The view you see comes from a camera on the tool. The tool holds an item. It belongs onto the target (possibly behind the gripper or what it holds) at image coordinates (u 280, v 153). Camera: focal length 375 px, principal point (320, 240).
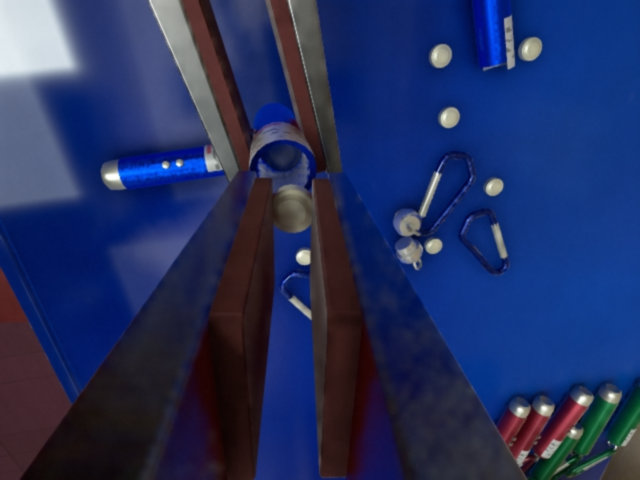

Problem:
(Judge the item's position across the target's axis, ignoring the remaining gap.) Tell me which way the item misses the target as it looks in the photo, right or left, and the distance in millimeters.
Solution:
Right, 1.2 millimeters

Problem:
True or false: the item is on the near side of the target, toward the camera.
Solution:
False

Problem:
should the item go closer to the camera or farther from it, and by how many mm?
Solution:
closer to the camera, 6.2 mm
